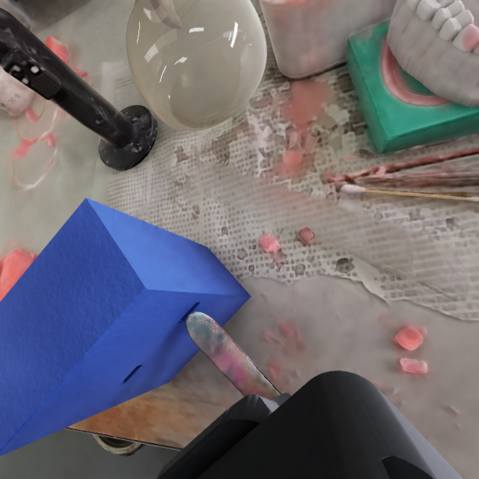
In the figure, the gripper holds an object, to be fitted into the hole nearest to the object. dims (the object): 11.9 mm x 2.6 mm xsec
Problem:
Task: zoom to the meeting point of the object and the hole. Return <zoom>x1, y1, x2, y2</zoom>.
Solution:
<zoom>100, 280, 270, 450</zoom>
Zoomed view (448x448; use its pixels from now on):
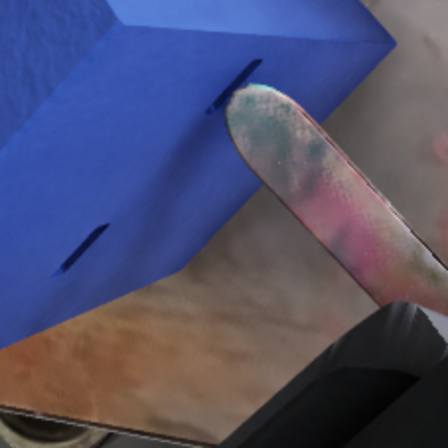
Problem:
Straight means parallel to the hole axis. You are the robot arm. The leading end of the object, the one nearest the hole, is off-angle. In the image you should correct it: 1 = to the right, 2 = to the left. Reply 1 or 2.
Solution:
1
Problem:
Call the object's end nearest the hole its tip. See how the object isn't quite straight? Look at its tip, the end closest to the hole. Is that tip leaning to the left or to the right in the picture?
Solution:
Left
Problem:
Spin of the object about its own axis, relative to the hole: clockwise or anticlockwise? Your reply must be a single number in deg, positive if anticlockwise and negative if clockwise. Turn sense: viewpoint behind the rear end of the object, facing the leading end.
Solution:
-12
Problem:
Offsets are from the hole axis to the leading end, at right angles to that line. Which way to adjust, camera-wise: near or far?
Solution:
Far.
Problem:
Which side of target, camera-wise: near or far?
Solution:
Near.
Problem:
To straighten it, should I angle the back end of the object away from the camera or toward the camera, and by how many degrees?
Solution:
Toward the camera, 21 degrees
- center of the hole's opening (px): [232, 87]
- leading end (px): [233, 91]
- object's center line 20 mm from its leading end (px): [321, 186]
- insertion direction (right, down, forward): [-0.63, -0.64, 0.43]
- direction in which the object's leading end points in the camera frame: [-0.69, -0.72, 0.06]
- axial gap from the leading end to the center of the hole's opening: 1.6 mm
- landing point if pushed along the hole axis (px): [227, 84]
